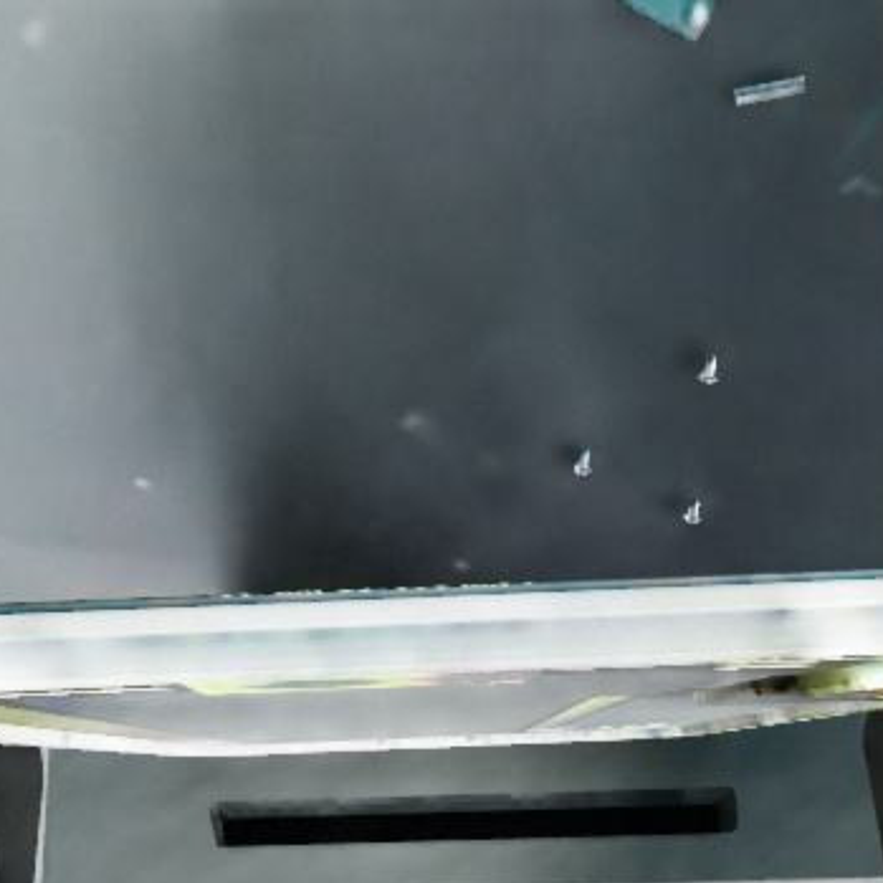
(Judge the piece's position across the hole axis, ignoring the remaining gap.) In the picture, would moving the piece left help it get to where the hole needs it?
No
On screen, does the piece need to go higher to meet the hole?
No
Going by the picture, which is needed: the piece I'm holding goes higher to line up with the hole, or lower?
lower
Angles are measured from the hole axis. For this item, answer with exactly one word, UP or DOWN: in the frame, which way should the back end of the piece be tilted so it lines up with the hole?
UP
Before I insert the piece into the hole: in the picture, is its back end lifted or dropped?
Dropped
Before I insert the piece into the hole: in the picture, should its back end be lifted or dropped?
Lifted
